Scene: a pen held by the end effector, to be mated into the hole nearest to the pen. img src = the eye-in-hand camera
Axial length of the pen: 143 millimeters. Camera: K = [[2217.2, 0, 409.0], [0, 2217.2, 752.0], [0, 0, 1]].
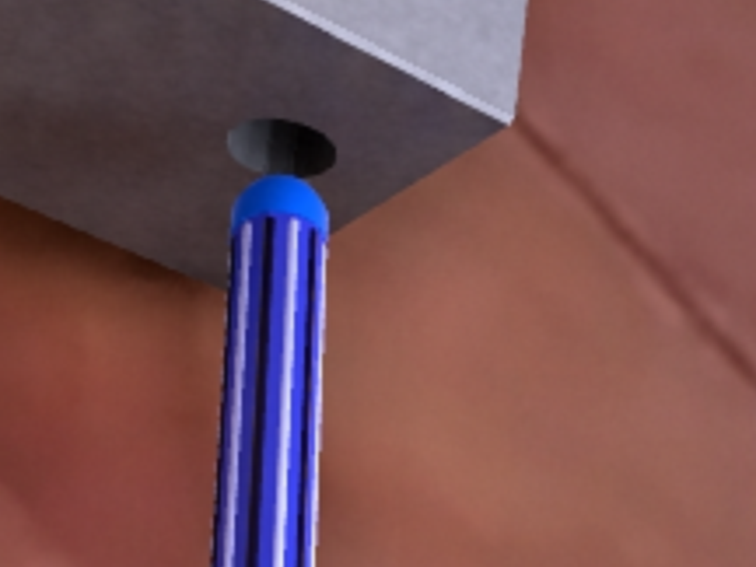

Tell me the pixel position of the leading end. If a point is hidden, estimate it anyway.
[280, 198]

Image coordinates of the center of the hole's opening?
[281, 149]

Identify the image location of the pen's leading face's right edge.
[328, 203]

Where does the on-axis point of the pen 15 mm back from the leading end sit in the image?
[271, 370]

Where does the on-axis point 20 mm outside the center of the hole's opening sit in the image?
[247, 397]

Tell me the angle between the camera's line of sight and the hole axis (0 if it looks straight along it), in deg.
59

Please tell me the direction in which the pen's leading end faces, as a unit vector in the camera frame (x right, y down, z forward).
[0.01, -0.89, 0.46]

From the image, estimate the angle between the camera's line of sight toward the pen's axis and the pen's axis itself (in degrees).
49

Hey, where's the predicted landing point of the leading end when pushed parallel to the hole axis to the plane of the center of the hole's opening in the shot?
[291, 119]

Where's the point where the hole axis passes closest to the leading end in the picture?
[270, 226]

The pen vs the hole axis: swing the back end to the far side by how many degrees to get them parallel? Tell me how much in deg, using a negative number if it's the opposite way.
+12

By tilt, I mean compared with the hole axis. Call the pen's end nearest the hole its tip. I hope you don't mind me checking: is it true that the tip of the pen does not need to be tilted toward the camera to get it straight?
No

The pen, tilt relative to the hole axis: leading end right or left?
left

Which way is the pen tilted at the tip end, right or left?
Left

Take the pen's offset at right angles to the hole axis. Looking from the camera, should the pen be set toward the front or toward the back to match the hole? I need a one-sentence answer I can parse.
It should be set toward the back.

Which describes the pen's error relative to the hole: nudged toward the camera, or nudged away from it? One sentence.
It's nudged toward the camera.

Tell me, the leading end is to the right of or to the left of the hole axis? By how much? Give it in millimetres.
0.4 mm right
